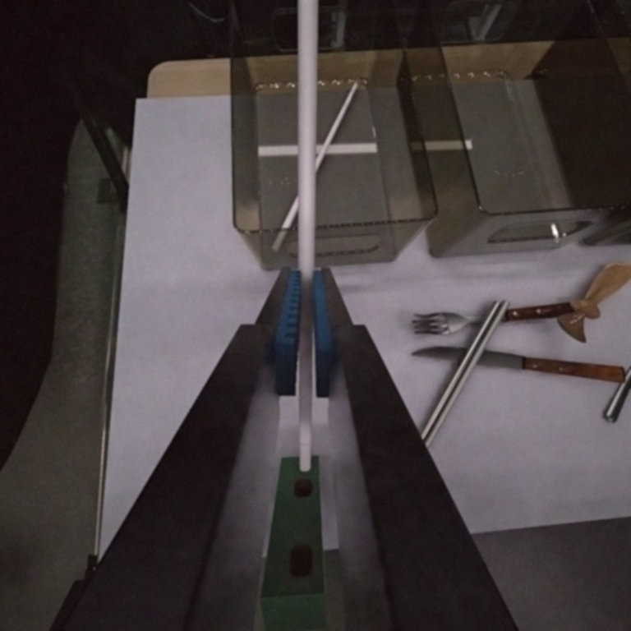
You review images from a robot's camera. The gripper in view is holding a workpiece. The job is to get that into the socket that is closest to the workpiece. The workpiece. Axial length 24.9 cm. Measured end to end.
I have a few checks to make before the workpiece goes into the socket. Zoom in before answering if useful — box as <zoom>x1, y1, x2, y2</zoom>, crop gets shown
<zoom>270, 420, 370, 520</zoom>
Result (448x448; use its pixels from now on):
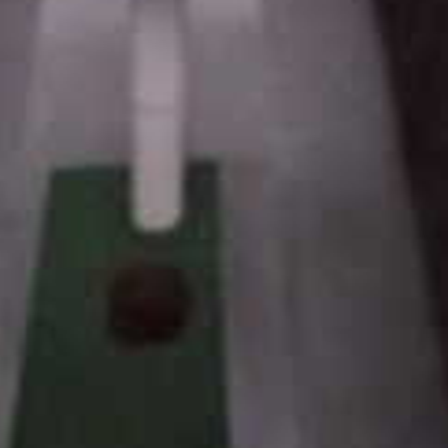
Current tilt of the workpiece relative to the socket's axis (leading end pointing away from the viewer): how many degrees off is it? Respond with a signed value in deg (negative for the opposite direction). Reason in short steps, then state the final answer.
Leading end at [156, 207]
30 mm back along its center line: [157, 69]
If it were straight, that would be at [143, 33]
The difference has a component of 33.4 px toward the viewer
At about 5.64 px/mm, that's 33.4 / 5.64 = 5.9 mm
Its tail end leans asin(5.9 / 30) = 11° that way, so its leading end points away from the viewer
Answer: 11
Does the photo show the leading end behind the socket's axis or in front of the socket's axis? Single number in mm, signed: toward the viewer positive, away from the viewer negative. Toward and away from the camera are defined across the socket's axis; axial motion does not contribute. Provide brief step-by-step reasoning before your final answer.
Leading end at [156, 207], socket at [148, 303]
Gap along the axis ≈ 20.0 mm
Pushed straight in, it lands at [165, 312]
Its miss has a component of 12.2 px toward the viewer
Scale that way ≈ 6.75 px/mm
Offset = 12.2 / 6.75 = 1.8 mm
Answer: 1.8
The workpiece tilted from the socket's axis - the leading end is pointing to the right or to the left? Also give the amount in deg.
left, 3 degrees
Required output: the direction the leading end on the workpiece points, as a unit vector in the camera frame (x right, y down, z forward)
[-0.02, 0.91, 0.42]
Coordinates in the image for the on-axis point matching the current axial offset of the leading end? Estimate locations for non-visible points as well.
[139, 198]
